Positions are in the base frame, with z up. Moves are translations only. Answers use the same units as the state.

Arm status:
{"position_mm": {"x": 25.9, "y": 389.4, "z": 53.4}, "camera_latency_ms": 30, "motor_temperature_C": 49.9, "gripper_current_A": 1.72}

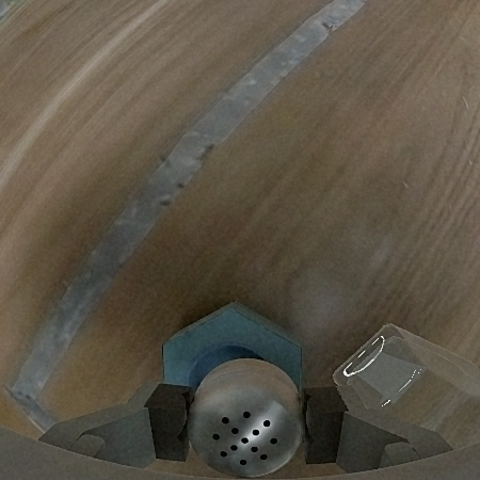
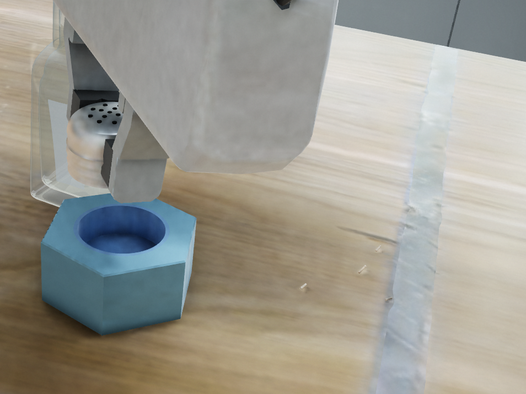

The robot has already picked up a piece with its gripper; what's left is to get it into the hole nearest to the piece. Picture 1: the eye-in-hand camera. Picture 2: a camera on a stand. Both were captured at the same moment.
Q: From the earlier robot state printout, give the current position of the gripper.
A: {"x": 25.9, "y": 389.4, "z": 53.4}

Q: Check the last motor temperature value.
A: 49.9 C

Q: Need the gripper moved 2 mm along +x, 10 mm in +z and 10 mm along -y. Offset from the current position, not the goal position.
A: {"x": 2.0, "y": -10.0, "z": 10.0}
